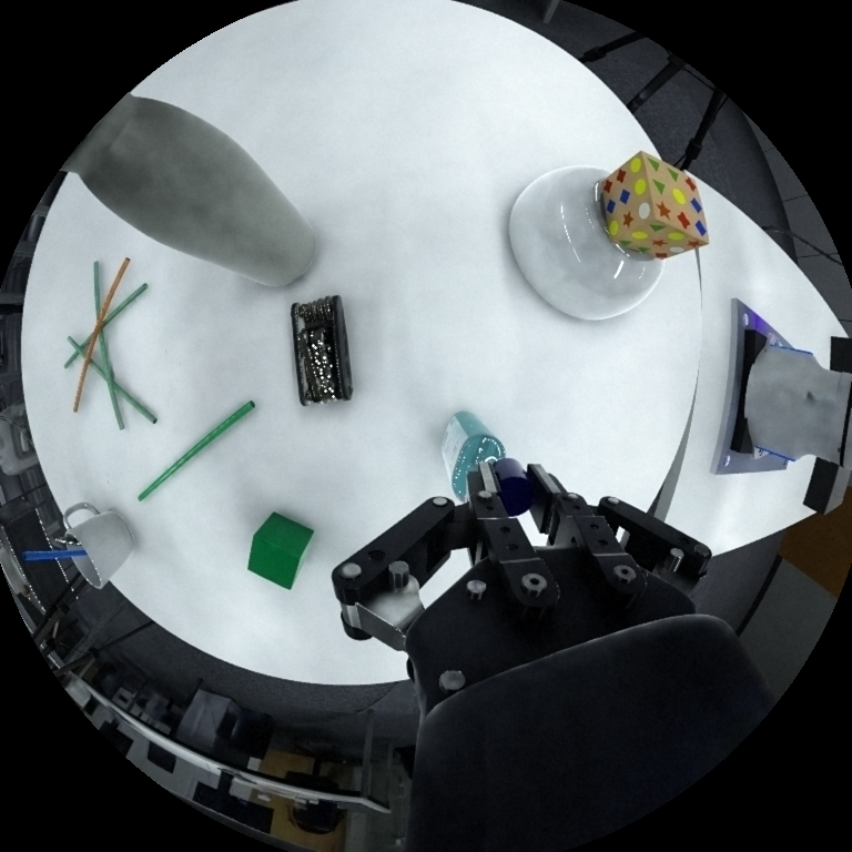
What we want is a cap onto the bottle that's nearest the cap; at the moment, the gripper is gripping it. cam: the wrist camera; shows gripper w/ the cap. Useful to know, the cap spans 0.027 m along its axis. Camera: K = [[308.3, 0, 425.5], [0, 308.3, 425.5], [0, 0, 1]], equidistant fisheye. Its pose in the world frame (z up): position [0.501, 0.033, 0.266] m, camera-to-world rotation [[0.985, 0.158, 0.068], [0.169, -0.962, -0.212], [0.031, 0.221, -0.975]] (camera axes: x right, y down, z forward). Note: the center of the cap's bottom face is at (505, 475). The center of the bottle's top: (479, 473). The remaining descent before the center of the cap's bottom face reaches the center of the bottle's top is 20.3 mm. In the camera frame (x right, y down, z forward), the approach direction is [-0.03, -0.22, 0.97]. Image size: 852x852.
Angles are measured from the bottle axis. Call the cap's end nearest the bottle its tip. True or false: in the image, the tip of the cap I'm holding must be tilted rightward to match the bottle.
False
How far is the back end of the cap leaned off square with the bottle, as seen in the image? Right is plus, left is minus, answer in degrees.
-7°
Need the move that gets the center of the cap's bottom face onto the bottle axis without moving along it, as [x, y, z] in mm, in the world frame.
[-9.6, -7.9, 0.0]
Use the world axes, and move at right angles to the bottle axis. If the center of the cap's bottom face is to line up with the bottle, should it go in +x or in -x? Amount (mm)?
10 mm -x
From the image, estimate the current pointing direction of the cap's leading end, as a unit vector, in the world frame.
[0.11, 0.07, -0.99]
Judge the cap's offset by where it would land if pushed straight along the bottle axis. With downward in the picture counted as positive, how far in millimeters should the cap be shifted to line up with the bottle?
+6 mm
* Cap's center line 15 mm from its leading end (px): (509, 487)
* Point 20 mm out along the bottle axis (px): (486, 485)
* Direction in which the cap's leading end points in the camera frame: [0.09, -0.27, 0.96]
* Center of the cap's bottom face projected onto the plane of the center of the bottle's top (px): (497, 463)
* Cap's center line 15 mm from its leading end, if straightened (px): (513, 485)
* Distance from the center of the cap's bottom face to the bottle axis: 12 mm
